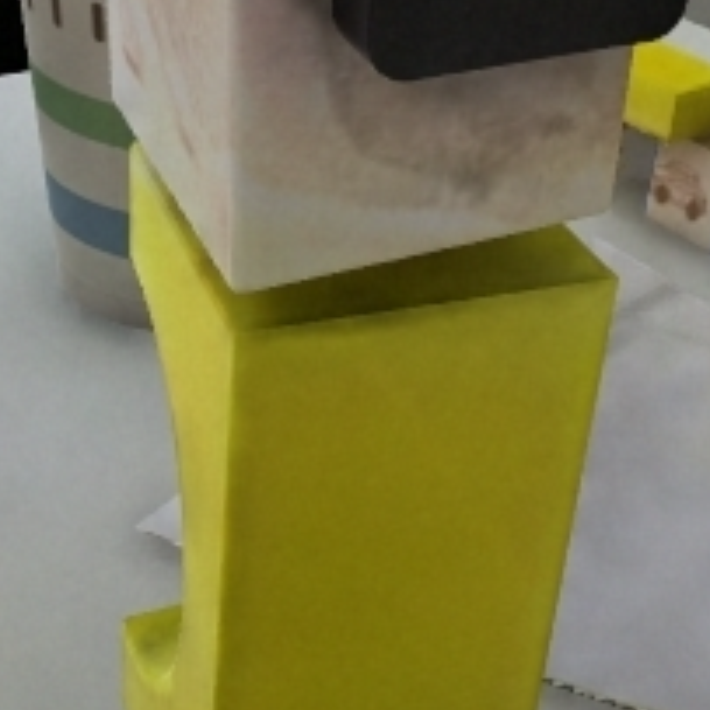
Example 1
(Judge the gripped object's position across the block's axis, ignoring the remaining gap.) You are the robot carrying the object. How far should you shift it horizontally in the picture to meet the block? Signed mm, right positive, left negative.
+1.3 mm
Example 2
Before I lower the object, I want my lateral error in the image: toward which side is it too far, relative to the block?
The left.
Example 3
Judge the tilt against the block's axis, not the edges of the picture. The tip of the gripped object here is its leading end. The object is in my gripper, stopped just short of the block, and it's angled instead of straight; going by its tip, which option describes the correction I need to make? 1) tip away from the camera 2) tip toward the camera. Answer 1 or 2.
2
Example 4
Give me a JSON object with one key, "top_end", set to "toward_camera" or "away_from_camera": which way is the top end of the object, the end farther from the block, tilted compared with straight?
{"top_end": "toward_camera"}
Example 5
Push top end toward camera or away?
away
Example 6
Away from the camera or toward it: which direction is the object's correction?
Away from the camera.
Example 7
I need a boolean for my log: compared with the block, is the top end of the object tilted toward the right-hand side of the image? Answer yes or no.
no
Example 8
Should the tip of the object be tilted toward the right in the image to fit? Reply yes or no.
no
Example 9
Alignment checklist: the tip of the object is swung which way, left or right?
right
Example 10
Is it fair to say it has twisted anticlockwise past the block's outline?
Yes
